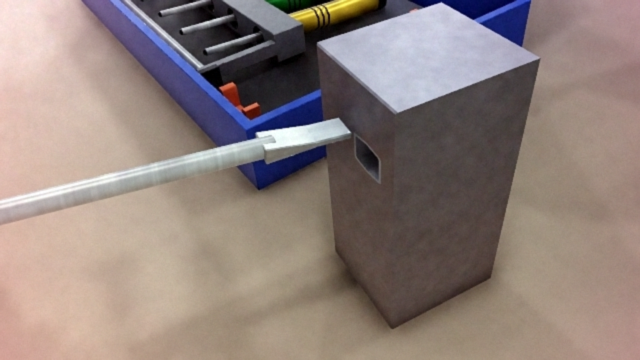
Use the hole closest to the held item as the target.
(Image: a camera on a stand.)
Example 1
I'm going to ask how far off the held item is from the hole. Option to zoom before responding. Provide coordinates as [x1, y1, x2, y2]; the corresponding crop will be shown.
[270, 50, 440, 220]
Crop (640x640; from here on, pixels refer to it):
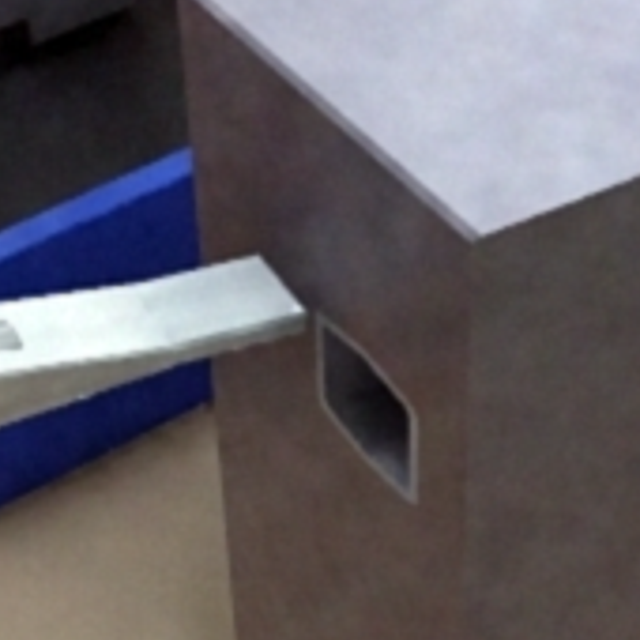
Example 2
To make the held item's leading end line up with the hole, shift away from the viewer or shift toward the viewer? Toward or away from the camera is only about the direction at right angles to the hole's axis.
toward
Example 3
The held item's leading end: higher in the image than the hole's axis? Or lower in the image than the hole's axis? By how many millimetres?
higher, 10 mm
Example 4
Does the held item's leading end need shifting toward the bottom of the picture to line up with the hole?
yes
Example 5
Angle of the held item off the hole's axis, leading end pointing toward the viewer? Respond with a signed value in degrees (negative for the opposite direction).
-1
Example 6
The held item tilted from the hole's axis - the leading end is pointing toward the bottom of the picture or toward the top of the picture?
down
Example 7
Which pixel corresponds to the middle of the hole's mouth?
(365, 407)
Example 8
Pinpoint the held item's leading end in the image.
(284, 292)
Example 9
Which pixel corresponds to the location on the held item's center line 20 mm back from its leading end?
(42, 351)
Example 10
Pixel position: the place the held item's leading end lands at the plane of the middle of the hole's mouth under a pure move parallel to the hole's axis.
(292, 289)
